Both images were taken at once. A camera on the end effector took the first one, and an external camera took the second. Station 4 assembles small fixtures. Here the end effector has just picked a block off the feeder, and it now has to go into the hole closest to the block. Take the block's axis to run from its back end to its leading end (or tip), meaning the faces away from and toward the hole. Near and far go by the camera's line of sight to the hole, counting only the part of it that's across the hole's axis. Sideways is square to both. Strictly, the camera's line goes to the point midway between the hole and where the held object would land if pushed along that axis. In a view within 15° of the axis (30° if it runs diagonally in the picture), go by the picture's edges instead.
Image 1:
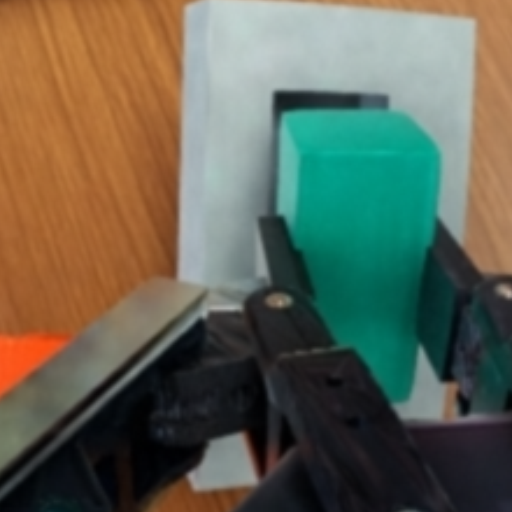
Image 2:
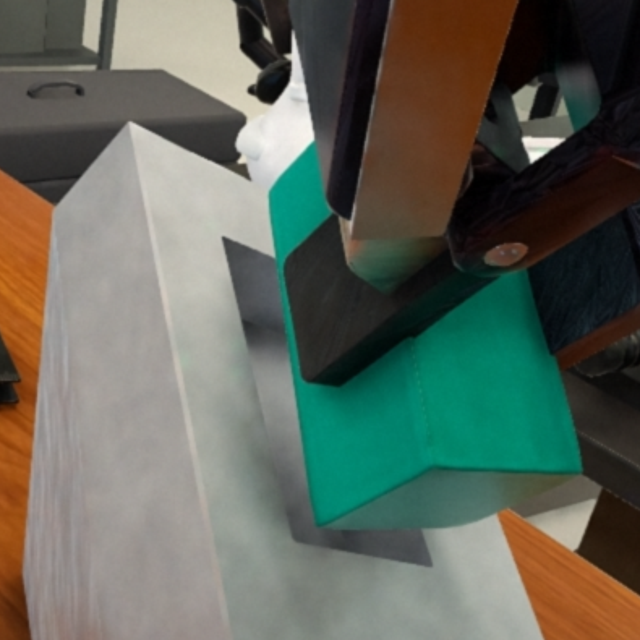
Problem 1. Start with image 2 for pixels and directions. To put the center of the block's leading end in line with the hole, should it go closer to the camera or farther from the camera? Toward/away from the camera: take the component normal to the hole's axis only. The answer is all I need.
farther
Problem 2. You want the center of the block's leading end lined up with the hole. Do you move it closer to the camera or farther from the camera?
farther
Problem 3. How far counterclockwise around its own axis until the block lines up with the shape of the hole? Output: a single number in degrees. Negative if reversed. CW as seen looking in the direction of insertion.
-4
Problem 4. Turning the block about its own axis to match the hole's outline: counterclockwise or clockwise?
clockwise
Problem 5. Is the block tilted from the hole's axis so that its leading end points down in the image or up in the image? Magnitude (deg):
up, 2°
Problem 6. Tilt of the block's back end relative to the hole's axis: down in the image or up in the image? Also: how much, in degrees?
down, 2°
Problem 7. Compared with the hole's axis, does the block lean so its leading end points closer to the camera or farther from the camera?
farther
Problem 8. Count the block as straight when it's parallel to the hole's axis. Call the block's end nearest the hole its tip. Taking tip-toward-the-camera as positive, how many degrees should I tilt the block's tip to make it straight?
18 degrees
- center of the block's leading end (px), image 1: (335, 231)
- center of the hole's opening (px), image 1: (326, 217)
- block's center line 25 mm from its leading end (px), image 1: (356, 281)
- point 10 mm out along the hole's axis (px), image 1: (342, 224)
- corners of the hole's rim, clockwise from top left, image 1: (271, 89), (389, 94), (373, 331), (260, 340)
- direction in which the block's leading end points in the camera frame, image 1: [-0.01, -0.37, 0.93]
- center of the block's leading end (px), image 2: (359, 355)
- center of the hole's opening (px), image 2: (322, 394)
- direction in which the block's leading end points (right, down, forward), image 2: [-0.55, 0.41, 0.72]
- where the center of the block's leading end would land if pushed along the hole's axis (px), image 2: (311, 395)
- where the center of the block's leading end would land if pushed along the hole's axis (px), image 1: (316, 221)
